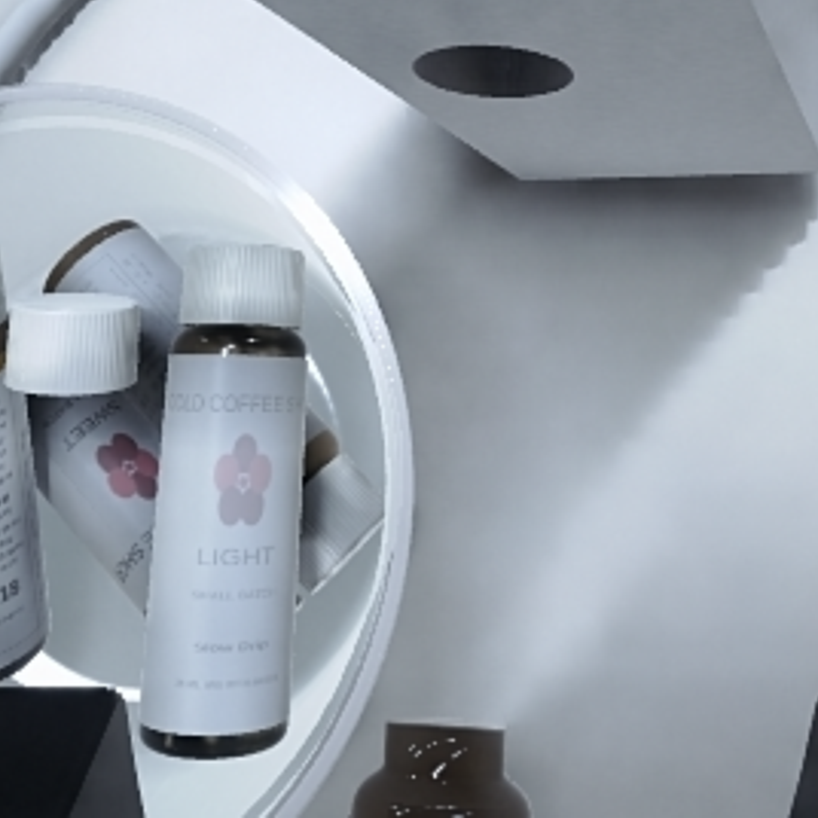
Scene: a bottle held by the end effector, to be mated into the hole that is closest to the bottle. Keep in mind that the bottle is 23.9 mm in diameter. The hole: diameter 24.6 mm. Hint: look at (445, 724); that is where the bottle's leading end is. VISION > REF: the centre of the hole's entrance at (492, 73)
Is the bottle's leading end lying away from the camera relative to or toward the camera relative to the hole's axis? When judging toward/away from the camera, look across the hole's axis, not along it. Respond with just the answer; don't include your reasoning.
Away
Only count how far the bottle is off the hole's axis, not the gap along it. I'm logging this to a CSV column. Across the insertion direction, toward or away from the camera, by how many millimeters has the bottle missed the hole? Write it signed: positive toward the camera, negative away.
-6.2
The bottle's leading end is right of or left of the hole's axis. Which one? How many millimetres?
Left, 0.6 mm
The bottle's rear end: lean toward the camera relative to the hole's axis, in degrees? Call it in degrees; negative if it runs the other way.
5
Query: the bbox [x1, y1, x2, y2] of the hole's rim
[412, 45, 573, 97]
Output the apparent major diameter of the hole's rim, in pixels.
161 px
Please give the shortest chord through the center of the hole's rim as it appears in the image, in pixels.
52 px
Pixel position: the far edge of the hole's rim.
(490, 97)
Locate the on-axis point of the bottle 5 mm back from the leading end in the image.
(443, 768)
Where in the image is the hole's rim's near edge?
(494, 45)
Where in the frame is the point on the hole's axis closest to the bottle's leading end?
(449, 737)
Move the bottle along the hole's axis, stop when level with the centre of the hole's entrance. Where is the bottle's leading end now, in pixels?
(487, 85)
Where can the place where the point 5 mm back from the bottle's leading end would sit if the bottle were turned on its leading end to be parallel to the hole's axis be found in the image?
(442, 767)
